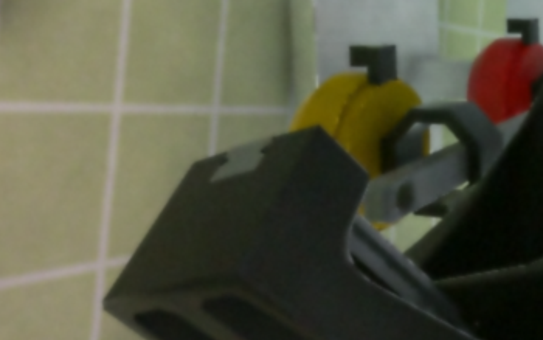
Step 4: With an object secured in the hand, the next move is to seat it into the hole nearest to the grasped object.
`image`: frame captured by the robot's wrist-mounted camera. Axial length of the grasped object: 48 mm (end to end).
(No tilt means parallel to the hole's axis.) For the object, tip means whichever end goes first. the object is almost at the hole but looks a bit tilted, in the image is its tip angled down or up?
its tip is angled down.
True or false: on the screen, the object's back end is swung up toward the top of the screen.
True
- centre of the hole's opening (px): (405, 197)
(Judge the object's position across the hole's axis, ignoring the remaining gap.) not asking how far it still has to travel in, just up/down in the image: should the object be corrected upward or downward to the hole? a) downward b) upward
b
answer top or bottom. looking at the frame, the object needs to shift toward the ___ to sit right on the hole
top
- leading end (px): (449, 208)
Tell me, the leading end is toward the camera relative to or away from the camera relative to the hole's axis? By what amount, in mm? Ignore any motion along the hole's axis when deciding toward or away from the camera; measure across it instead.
3.2 mm away
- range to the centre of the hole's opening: 19.1 cm
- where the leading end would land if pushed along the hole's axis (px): (411, 204)
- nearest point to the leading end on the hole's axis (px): (443, 200)
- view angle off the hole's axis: 58°
